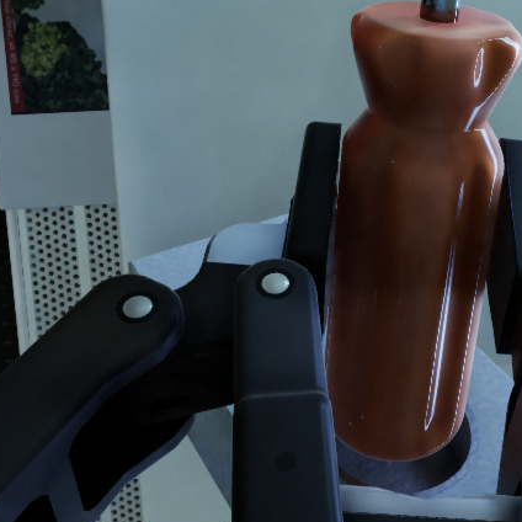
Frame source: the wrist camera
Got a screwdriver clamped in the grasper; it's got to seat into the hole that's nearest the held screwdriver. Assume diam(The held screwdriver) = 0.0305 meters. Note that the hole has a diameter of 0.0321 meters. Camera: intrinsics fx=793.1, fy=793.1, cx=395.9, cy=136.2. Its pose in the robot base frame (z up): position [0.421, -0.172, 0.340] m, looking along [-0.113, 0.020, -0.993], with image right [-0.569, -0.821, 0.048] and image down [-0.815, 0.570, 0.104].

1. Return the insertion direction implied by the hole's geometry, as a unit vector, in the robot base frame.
[-0.70, 0.60, -0.40]

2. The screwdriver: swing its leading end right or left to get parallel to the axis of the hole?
left

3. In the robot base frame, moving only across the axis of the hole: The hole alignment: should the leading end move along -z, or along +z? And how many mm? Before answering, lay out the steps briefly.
Move right ≈ 1.8 mm, along [-0.68, -0.72, 0.12]
Move to the far side ≈ 0.2 mm, along [0.22, -0.35, -0.91]
z: 1.8 × 0.12 + 0.2 × -0.91 = 0.0 mm
Answer: 0.0 mm

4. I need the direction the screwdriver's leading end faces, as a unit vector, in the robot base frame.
[-0.74, 0.61, -0.29]

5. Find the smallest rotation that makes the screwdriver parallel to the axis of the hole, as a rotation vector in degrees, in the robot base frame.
[-4, -5, -1]

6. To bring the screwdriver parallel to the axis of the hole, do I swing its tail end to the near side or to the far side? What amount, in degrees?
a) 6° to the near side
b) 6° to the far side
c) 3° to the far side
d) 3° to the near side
a

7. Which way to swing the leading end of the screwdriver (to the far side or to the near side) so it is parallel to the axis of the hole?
far side

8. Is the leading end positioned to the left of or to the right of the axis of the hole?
left

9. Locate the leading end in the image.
(390, 417)

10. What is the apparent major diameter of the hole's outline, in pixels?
150

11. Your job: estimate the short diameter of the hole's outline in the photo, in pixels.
120

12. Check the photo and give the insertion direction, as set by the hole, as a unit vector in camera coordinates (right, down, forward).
[-0.11, 0.87, 0.49]

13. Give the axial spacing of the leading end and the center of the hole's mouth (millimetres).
2.7

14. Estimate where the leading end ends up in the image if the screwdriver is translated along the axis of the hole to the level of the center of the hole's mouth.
(388, 426)

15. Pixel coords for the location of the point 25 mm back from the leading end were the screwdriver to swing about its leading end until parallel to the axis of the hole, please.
(403, 329)

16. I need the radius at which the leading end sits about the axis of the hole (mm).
1.8
